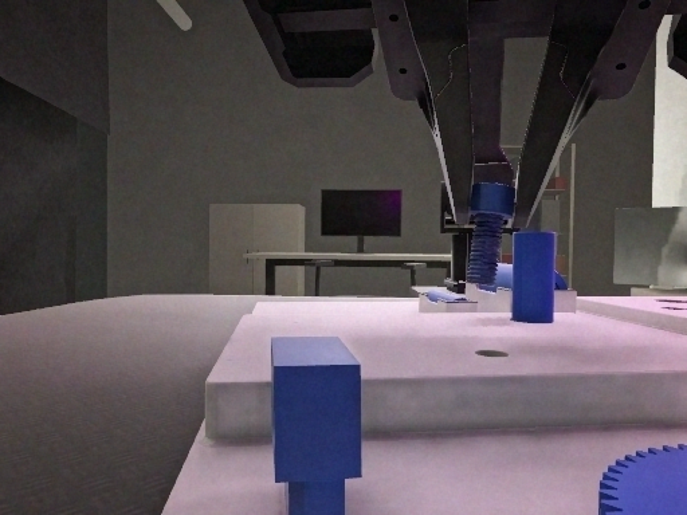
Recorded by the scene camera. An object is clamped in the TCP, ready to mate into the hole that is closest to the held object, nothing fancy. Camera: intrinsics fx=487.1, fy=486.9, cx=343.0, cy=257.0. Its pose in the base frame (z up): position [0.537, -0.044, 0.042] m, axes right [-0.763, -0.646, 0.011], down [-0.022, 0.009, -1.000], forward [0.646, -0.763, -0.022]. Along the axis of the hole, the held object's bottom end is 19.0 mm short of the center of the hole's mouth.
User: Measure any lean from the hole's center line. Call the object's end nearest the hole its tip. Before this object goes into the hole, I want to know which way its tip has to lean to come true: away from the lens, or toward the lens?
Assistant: Away from the lens
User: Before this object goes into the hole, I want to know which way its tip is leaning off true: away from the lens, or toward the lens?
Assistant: Toward the lens
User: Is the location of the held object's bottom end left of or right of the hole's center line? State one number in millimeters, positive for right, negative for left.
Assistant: -3
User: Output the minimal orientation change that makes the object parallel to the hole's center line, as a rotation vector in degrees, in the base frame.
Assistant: [-8, 4, 0]
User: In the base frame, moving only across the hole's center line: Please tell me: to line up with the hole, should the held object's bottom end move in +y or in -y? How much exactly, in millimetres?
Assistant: +y, 1 mm
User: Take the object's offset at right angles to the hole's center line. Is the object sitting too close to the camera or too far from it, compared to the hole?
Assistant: Too far
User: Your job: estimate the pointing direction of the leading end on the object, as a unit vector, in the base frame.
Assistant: [0.08, 0.14, -0.99]
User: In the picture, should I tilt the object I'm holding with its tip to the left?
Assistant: No
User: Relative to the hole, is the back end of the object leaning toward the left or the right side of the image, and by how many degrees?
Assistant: Toward the right side, 7.3 degrees
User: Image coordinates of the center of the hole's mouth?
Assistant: x=491, y=353
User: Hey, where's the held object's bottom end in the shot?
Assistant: x=480, y=284
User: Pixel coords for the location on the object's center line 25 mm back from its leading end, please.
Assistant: x=493, y=198
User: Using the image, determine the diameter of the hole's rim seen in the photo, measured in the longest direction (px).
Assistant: 33 px
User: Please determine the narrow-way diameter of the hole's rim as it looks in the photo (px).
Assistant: 7 px
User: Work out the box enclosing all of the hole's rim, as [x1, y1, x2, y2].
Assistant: [475, 349, 508, 356]
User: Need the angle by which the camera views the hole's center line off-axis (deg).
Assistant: 78.3°
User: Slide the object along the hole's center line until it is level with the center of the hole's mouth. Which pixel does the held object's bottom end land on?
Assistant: x=479, y=350
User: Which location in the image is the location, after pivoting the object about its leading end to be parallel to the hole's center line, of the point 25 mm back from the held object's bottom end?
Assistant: x=482, y=197
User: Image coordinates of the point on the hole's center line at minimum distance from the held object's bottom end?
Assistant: x=493, y=285
